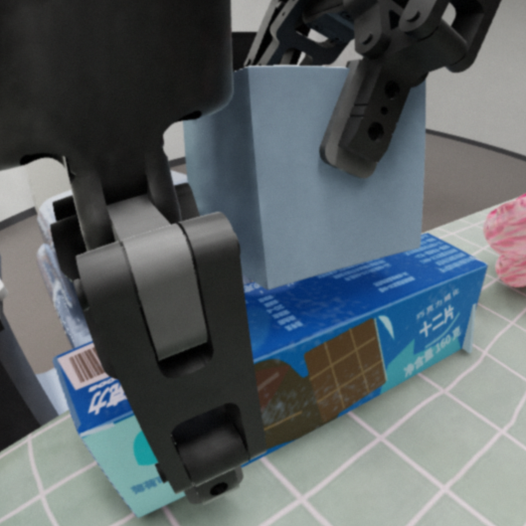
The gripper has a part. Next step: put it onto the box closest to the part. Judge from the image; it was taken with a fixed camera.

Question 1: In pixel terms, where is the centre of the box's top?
[301, 297]
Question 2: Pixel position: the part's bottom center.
[300, 243]
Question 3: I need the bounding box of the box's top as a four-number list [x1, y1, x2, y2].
[54, 234, 488, 420]
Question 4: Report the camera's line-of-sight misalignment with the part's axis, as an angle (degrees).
71.9°
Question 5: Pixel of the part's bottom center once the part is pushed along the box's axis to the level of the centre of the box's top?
[300, 275]
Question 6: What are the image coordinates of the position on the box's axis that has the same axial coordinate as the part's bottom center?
[300, 262]
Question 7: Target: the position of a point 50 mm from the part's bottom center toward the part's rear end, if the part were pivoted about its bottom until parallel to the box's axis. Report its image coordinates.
[299, 130]
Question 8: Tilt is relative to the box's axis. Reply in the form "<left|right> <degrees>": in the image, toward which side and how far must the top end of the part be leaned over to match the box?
right 2.9
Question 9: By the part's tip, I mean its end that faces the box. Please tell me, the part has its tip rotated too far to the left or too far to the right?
Too far to the right.
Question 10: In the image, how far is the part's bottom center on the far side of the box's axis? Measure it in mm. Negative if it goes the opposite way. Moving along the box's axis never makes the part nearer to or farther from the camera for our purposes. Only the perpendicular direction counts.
18.7
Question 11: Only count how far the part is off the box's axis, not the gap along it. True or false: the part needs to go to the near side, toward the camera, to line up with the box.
True
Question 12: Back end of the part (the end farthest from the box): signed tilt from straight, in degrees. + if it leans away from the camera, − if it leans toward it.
6.4°
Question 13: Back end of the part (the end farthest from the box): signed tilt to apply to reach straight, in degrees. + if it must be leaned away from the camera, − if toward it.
-6.4°
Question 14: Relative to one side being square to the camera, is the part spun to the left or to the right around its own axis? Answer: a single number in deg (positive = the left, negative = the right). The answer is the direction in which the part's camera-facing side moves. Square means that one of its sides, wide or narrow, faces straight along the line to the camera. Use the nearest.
-29.3
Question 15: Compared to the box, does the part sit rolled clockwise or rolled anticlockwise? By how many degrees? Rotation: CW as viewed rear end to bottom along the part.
Clockwise, 0.9°
